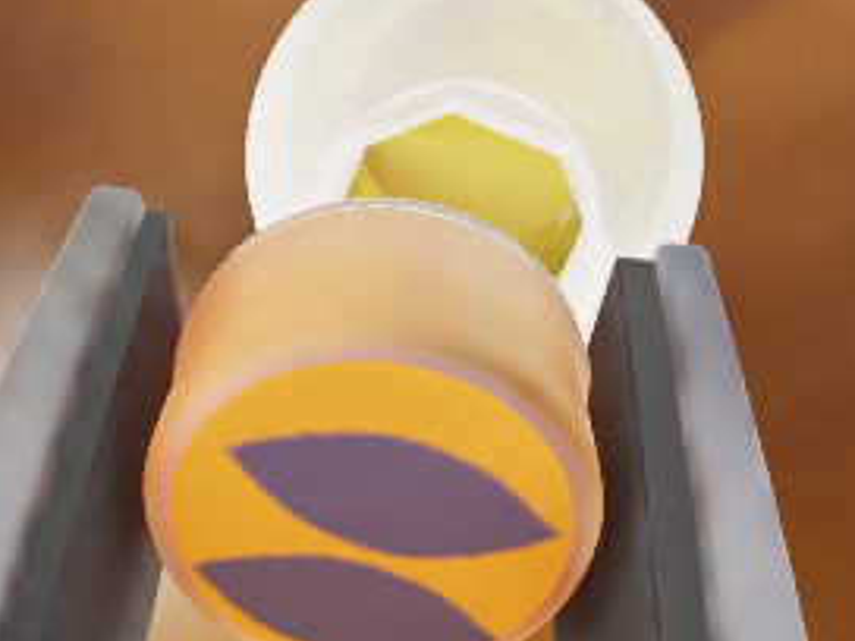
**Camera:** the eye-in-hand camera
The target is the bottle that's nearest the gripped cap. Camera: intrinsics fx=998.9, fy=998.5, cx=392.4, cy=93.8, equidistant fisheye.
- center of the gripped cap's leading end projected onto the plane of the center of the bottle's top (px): (390, 361)
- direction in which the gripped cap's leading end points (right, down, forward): [0.04, -0.24, 0.97]
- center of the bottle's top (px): (451, 261)

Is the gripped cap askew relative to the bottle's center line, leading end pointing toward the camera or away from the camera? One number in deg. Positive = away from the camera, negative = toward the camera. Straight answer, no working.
-7.4

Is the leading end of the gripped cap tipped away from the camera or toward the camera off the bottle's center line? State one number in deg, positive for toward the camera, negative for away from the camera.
7.4

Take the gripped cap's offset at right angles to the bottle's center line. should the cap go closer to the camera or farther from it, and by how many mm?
closer to the camera, 10.4 mm
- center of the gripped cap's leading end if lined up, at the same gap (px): (447, 279)
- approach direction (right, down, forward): [0.11, -0.09, 0.99]
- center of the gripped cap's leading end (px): (382, 385)
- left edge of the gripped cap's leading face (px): (184, 337)

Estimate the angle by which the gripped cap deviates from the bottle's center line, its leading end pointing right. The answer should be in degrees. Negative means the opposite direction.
-6.3

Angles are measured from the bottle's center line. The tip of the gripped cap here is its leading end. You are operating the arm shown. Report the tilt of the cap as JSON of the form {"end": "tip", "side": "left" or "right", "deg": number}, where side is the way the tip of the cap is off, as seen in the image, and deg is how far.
{"end": "tip", "side": "left", "deg": 6.3}

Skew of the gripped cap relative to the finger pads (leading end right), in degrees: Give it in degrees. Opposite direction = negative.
0.1
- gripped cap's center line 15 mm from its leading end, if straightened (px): (356, 464)
